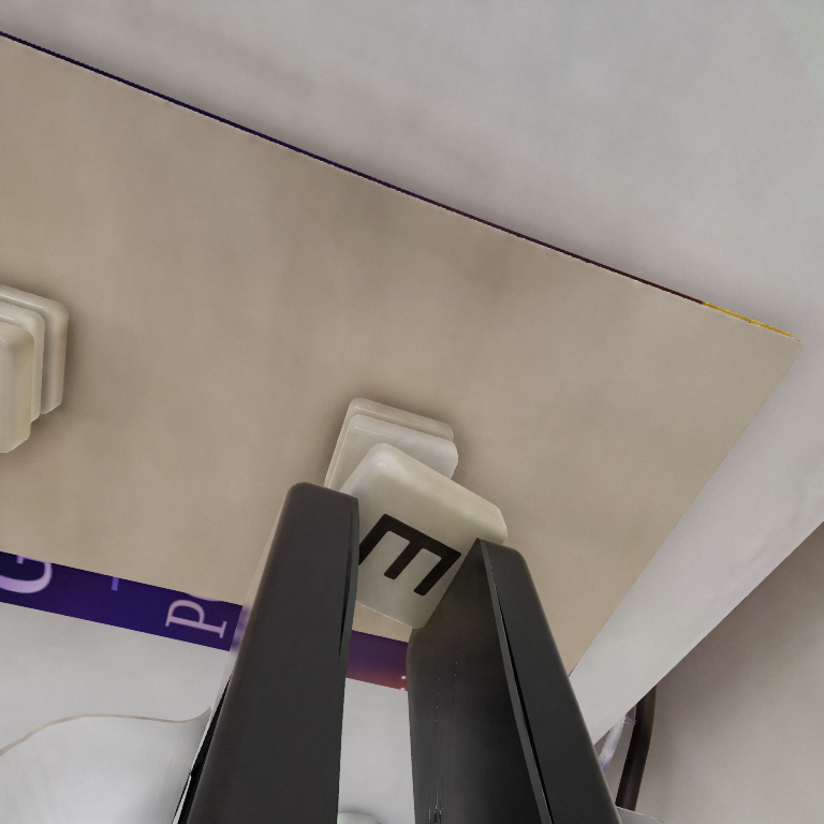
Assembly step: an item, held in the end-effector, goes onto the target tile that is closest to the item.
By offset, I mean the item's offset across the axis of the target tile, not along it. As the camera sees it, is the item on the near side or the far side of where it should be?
the near side

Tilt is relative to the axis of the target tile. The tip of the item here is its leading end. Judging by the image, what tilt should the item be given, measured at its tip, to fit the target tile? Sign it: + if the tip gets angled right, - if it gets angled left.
2°

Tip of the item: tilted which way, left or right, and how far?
2° to the left

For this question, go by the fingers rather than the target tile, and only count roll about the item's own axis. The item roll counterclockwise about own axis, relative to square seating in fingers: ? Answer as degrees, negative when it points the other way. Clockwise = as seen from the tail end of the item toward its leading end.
-12

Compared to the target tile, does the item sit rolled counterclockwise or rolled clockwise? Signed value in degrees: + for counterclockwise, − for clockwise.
-16

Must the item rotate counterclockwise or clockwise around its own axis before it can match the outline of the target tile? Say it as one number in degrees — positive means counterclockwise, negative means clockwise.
16
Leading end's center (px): (400, 529)
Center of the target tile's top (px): (389, 488)
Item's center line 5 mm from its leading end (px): (401, 555)
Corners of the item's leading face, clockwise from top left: (378, 436), (505, 509), (418, 605), (295, 547)
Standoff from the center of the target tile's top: 0.0207 m
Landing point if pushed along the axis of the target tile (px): (399, 449)
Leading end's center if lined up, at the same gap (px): (387, 575)
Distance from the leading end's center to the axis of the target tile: 0.0078 m
